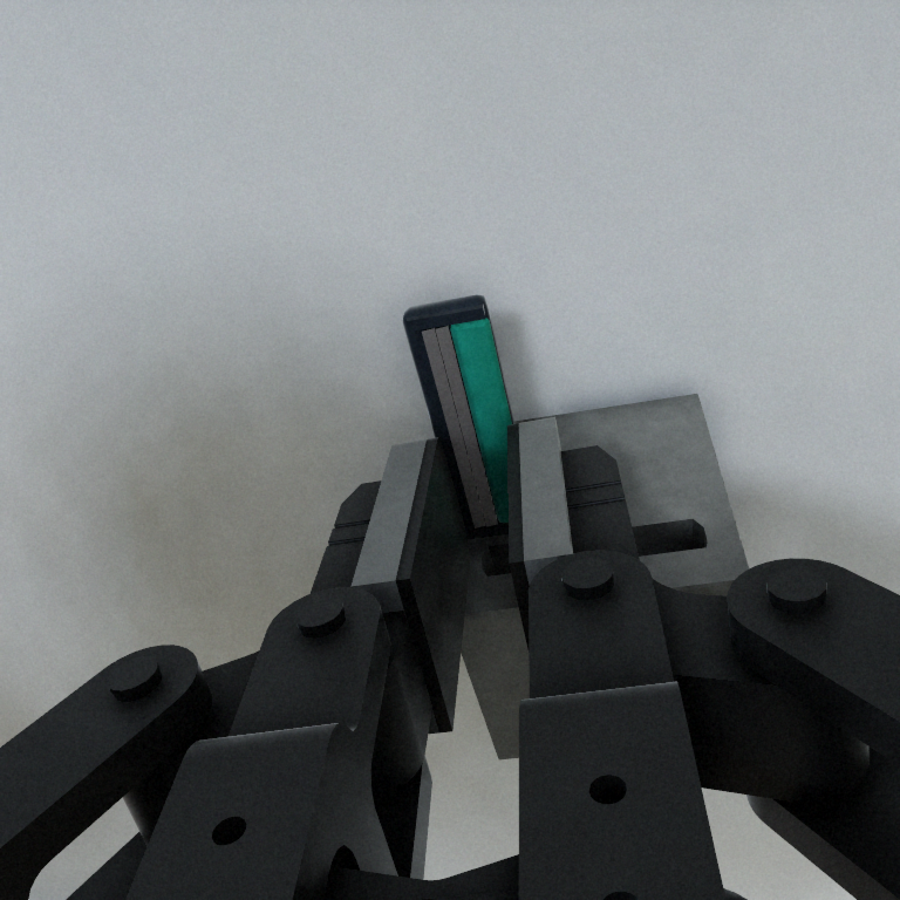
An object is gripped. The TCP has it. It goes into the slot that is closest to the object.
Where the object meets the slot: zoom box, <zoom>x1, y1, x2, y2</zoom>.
<zoom>370, 250, 730, 610</zoom>
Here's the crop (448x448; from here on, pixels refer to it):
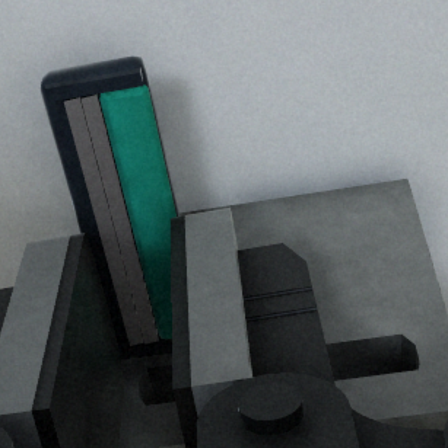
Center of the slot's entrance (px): (186, 381)
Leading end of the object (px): (160, 343)
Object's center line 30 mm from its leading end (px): (108, 139)
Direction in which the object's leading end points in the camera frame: [0.22, 0.79, 0.58]

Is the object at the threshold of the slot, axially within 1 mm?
No
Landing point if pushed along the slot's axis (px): (165, 364)
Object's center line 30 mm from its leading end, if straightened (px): (115, 167)

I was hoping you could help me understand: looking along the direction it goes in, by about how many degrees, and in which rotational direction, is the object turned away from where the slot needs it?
2° clockwise

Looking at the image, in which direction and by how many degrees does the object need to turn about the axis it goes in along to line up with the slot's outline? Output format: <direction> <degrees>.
counterclockwise 2

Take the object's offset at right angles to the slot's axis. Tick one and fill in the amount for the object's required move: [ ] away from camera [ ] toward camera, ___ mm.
Toward camera, 3.3 mm

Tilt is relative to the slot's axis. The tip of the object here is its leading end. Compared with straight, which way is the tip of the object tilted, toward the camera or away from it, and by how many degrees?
Toward the camera, 10°
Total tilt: 10°
